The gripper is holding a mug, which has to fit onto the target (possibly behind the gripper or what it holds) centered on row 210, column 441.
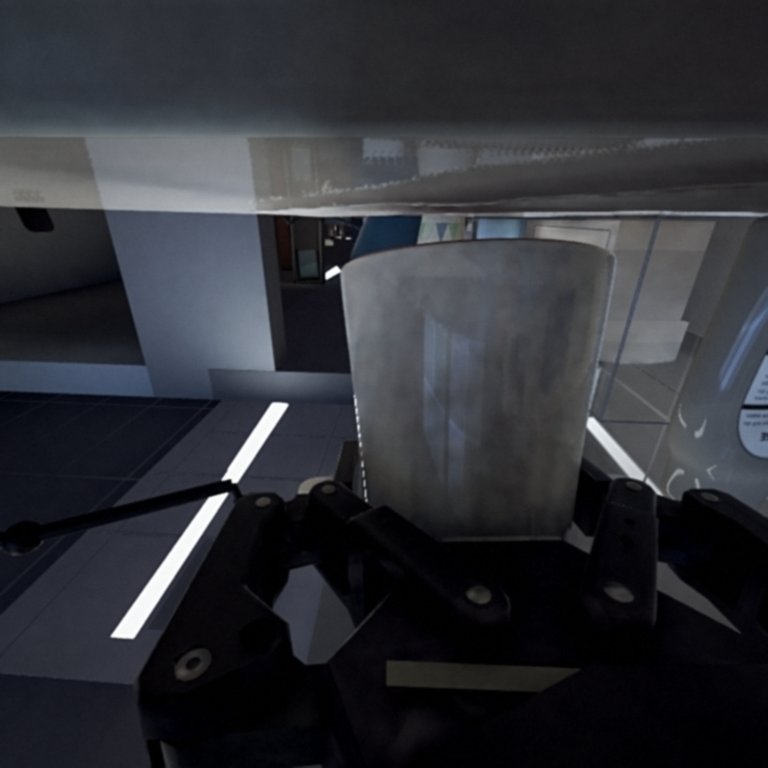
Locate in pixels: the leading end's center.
(467, 267)

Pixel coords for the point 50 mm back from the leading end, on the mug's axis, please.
(464, 408)

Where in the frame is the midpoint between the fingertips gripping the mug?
(447, 450)

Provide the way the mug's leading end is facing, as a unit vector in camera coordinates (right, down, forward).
[-0.01, -0.99, -0.15]

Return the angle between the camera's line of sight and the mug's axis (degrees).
81 degrees

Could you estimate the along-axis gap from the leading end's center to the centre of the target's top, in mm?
18 mm

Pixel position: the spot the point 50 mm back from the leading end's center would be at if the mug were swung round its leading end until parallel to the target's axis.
(454, 396)

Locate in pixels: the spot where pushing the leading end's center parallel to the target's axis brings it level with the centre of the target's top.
(473, 211)

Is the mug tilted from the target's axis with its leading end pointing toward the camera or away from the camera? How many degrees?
away, 15 degrees

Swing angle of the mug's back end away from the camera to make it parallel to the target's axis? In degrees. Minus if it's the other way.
15

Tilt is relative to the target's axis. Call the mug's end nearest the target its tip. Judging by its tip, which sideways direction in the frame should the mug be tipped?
Right

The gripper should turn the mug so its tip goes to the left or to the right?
So the tip goes to the right.
